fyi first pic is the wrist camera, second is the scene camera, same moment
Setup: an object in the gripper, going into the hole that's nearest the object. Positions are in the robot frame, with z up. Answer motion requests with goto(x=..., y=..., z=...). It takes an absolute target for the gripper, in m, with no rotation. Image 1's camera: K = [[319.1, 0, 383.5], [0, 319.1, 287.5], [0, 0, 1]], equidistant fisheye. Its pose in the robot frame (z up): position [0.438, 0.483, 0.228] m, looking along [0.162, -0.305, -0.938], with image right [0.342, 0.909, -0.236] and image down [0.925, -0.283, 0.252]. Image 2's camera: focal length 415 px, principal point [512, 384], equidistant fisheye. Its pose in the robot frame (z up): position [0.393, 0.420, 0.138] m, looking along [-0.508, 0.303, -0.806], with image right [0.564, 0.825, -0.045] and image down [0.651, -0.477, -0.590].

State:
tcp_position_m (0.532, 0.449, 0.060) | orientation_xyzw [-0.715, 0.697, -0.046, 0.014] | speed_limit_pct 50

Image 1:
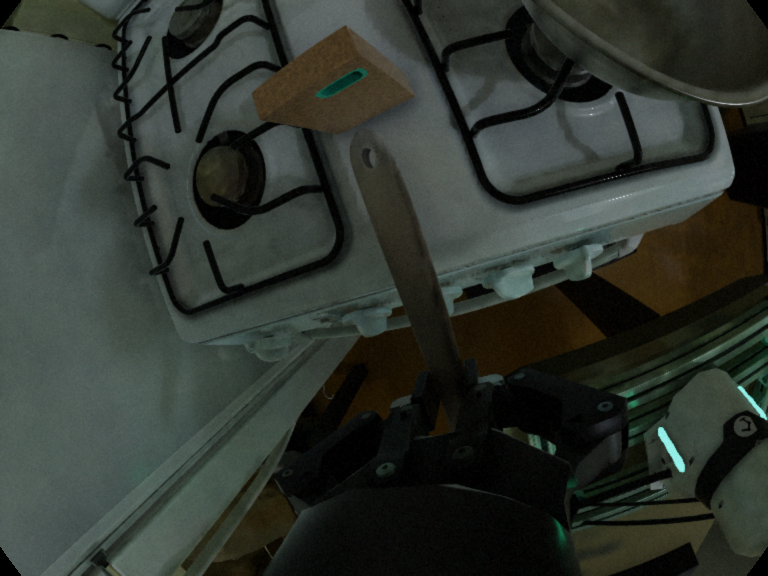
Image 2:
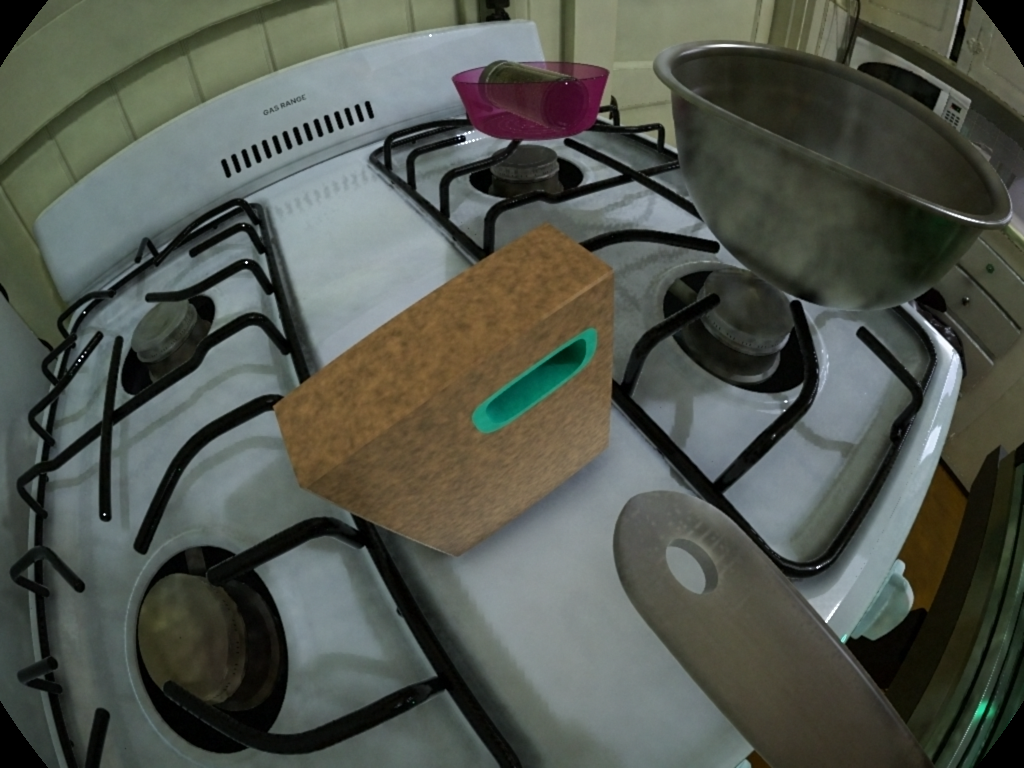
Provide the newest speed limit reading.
50%
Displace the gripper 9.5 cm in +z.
goto(x=0.532, y=0.449, z=0.155)
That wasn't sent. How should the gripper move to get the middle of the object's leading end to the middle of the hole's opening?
goto(x=0.503, y=0.450, z=0.065)
